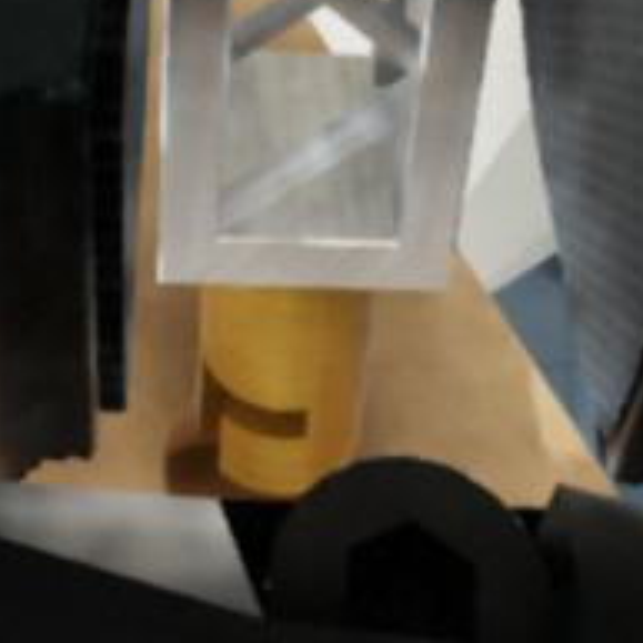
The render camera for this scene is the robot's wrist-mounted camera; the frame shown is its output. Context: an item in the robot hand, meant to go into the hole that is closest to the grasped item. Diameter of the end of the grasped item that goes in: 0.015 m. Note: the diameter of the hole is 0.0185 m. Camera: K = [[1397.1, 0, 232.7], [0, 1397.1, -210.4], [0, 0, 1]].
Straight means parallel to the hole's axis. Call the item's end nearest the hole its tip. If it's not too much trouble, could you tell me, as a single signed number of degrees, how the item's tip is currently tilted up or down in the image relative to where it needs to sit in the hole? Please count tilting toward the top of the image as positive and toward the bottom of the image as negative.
-11°
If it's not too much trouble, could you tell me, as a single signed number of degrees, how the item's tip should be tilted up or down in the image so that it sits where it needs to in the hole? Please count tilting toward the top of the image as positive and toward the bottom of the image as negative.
+11°
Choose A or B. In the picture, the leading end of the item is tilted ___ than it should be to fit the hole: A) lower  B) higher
A
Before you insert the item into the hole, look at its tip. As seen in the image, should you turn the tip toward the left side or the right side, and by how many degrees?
The left side, 13 degrees
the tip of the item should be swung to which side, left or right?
left
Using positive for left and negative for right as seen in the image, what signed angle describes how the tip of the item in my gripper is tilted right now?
-13°
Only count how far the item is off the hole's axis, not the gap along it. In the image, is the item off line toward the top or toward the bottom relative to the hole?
Toward the top
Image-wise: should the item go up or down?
Down
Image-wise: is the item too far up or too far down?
Too far up
